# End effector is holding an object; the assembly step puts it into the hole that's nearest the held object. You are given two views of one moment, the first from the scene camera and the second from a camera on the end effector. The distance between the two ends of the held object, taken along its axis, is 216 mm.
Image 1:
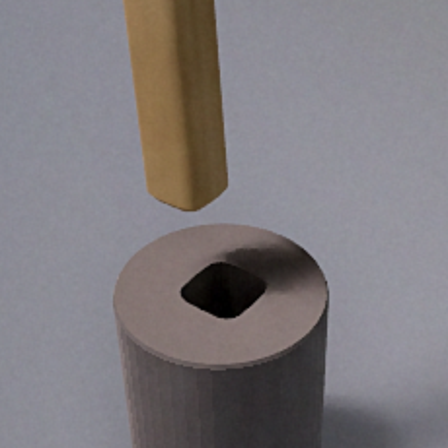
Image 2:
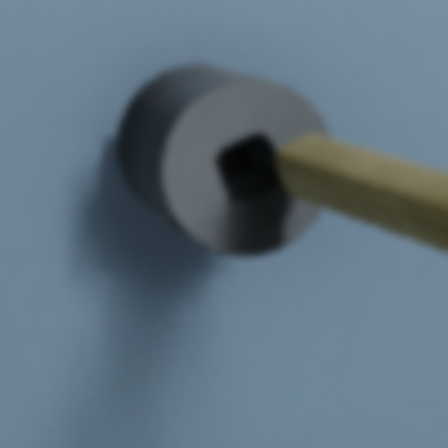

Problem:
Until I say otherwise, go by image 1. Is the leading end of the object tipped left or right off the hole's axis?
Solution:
right
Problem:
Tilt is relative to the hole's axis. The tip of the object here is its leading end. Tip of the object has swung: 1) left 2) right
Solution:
2
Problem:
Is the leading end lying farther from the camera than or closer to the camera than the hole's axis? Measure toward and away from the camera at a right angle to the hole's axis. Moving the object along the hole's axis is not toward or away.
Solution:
farther
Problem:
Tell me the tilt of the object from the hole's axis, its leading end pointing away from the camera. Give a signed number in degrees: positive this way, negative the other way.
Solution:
-5
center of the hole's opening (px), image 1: (223, 289)
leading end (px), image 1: (188, 194)
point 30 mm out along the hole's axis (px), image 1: (215, 74)
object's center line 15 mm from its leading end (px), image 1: (176, 72)
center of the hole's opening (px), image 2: (250, 167)
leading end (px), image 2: (301, 164)
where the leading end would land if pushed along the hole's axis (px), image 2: (279, 154)
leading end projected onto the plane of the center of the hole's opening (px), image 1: (193, 274)
